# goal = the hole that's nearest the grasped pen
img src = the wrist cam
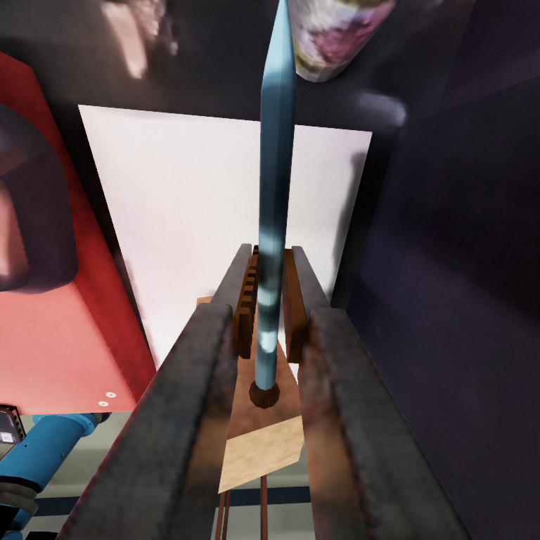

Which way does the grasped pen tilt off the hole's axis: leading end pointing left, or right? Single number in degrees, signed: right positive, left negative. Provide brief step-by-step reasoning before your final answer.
Leading end at (265, 381)
50 mm back along its center line: (268, 306)
If it were straight, that would be at (269, 307)
The difference has a component of 0.7 px left
At about 2.31 px/mm, that's 0.7 / 2.31 = 0.3 mm
Its tail end leans asin(0.3 / 50) = 0° that way
=> 0
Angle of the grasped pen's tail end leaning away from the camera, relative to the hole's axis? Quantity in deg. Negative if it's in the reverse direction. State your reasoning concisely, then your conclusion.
Leading end at (265, 381)
50 mm back along its center line: (268, 306)
If it were straight, that would be at (269, 307)
The difference has a component of 0.9 px farther from the camera
At about 1.41 px/mm, that's 0.9 / 1.41 = 0.6 mm
Its tail end leans asin(0.6 / 50) = 1° that way, so its leading end points closer to the camera
=> 1
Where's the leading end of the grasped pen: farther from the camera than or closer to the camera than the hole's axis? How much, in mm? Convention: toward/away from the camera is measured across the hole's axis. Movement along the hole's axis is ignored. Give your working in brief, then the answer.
Leading end at (265, 381), hole at (264, 391)
Gap along the axis ≈ 1.9 mm
Pushed straight in, it lands at (265, 383)
Its miss has a component of 7.9 px farther from the camera
Scale that way ≈ 1.86 px/mm
Offset = 7.9 / 1.86 = 4.2 mm
=> farther, 4.2 mm
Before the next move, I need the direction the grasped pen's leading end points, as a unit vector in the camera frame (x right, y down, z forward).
[-0.04, 0.91, 0.42]
